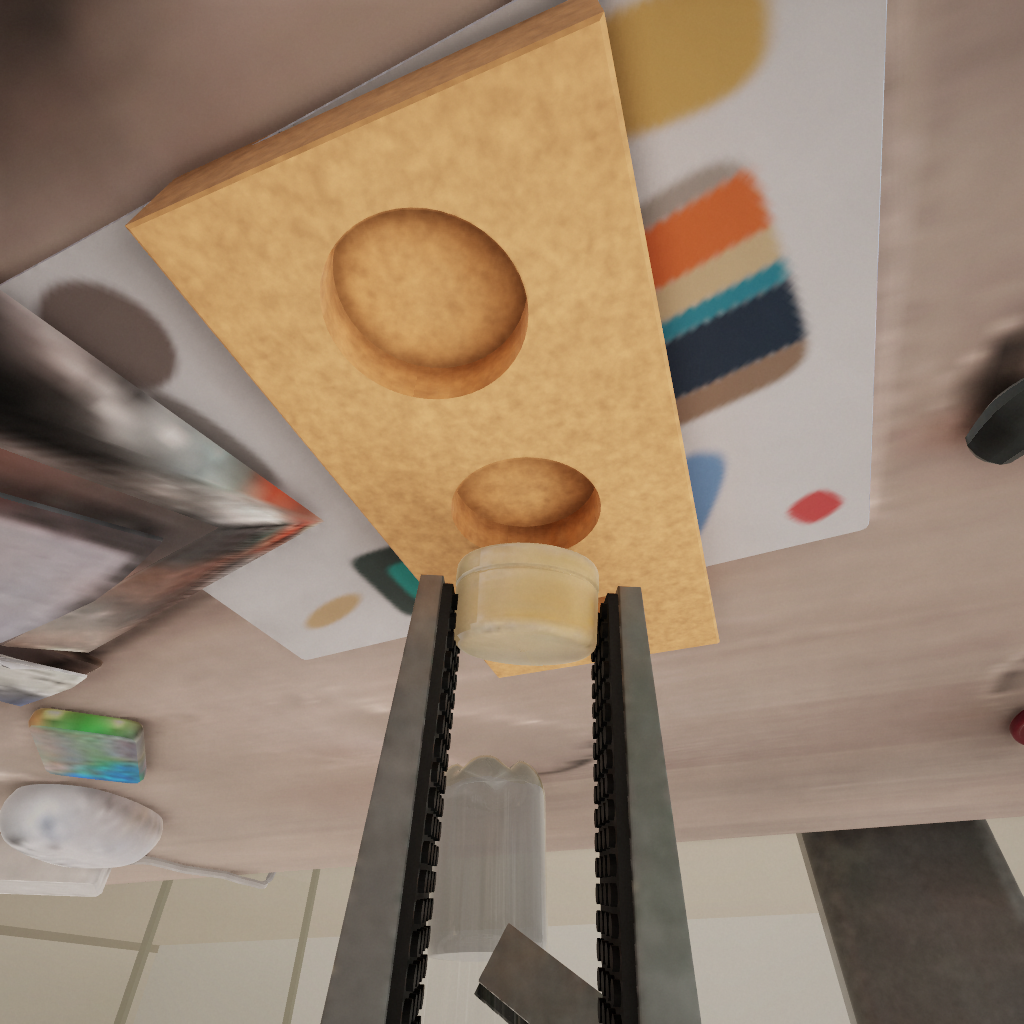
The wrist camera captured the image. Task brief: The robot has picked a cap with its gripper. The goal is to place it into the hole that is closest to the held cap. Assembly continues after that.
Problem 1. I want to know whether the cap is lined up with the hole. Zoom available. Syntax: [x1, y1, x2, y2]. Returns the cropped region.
[330, 390, 640, 700]
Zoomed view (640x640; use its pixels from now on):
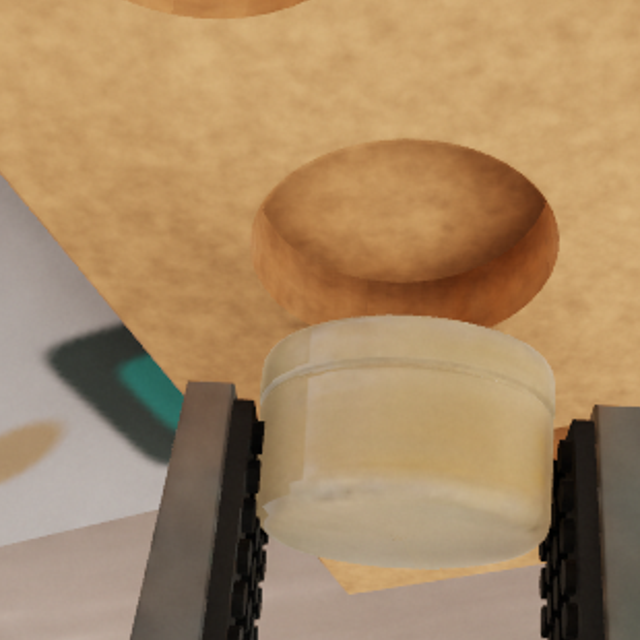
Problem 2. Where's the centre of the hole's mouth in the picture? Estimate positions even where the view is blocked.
(404, 252)
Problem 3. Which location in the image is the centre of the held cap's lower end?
(408, 373)
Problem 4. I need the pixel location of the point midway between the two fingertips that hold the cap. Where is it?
(408, 461)
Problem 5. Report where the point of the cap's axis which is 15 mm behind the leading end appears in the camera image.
(401, 515)
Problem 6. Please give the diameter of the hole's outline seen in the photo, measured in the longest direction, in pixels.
309 px
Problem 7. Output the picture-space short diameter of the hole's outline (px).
206 px
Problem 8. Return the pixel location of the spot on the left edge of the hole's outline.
(250, 254)
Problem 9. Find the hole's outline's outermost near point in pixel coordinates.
(402, 138)
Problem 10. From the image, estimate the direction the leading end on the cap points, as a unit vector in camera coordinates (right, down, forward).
[0.05, -0.88, 0.47]
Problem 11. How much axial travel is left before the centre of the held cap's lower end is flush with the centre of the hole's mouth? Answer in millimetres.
17 mm
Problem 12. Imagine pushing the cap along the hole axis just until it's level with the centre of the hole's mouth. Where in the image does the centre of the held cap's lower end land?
(406, 252)
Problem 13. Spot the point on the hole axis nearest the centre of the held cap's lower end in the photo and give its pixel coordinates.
(406, 374)
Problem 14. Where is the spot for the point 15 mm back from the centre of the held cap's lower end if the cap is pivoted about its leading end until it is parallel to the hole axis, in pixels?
(410, 501)
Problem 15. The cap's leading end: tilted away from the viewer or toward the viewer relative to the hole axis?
Toward
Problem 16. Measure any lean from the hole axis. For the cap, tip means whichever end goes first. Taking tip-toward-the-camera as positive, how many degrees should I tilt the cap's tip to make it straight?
-13.7 degrees
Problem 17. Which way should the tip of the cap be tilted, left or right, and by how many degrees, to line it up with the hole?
Left, 3.3 degrees
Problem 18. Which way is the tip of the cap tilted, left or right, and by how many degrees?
Right, 3.3 degrees
